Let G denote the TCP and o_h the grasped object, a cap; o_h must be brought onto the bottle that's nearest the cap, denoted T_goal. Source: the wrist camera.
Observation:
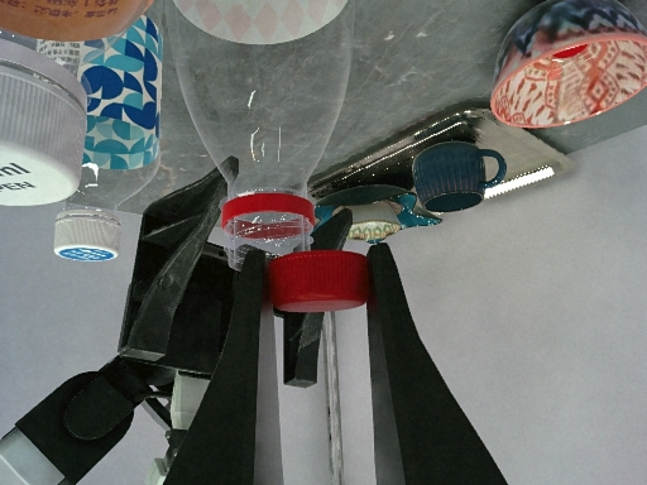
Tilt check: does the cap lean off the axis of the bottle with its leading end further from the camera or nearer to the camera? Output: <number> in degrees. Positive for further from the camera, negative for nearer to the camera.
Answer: 0

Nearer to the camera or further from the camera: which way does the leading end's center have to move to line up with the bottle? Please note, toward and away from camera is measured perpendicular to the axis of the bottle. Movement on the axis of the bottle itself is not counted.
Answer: Further

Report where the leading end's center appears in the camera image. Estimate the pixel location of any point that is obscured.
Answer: [318, 262]

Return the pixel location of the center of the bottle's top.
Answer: [270, 264]

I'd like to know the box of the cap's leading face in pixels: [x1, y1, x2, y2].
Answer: [269, 249, 368, 273]

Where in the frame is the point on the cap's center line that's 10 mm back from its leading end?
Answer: [320, 296]

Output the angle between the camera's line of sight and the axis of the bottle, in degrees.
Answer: 77 degrees

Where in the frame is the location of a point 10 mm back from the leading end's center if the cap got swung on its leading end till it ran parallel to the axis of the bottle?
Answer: [320, 296]

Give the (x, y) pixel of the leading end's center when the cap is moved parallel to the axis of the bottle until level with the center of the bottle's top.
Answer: [318, 258]
